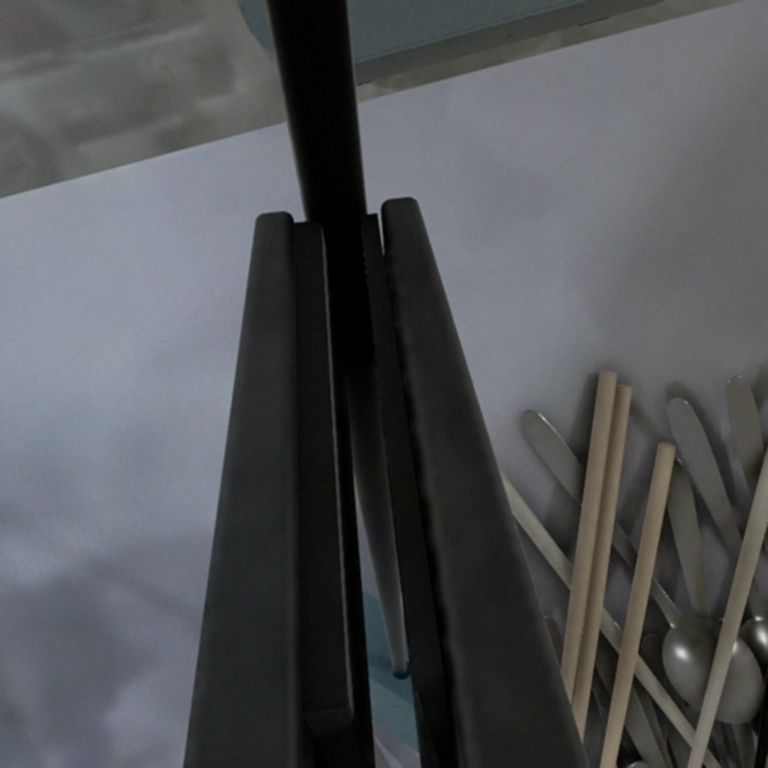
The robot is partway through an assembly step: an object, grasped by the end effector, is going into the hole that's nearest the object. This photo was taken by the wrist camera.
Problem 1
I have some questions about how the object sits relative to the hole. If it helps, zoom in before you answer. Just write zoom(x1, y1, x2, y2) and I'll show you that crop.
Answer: zoom(360, 610, 460, 710)
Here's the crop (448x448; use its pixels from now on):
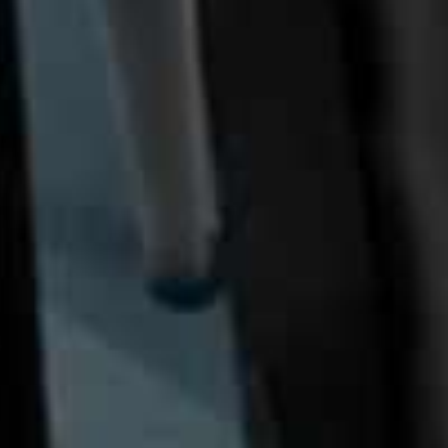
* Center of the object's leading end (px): (179, 260)
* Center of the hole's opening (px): (186, 268)
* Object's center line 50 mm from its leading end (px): (153, 75)
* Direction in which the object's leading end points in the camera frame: [0.05, 0.57, 0.82]
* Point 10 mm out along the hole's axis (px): (178, 206)
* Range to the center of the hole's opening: 27.3 cm
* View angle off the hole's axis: 27 deg
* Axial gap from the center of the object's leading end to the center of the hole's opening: 1.6 mm
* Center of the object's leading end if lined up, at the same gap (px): (185, 258)
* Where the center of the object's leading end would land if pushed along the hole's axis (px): (180, 270)
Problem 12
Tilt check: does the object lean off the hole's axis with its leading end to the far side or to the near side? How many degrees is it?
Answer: Far side, 13 deg
